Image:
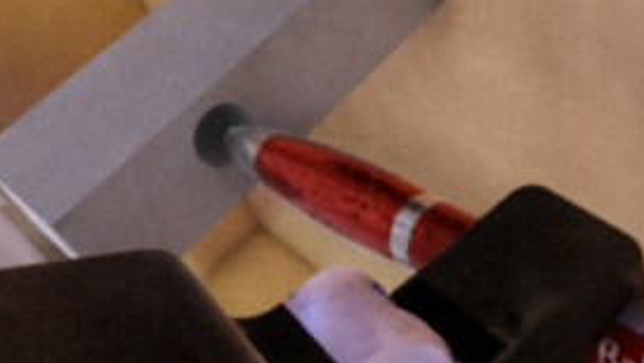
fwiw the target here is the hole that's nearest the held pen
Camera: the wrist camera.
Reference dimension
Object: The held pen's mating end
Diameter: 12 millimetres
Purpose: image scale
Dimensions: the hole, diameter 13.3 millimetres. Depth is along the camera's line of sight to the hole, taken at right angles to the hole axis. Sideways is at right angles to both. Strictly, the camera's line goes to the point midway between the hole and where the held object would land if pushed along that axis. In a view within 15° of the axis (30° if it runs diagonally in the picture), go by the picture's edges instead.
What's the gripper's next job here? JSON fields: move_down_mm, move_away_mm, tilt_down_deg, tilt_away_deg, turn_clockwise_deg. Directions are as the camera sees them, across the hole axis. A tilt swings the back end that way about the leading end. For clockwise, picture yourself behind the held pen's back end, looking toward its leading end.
{"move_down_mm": 0.5, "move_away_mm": 0.2, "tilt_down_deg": 0, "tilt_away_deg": -4, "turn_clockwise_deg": 0}
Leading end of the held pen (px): [231, 136]
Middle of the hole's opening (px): [224, 135]
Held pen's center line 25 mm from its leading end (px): [308, 174]
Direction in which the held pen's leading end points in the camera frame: [-0.67, -0.20, 0.71]
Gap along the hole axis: 2.7 mm
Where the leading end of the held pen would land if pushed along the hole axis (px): [224, 132]
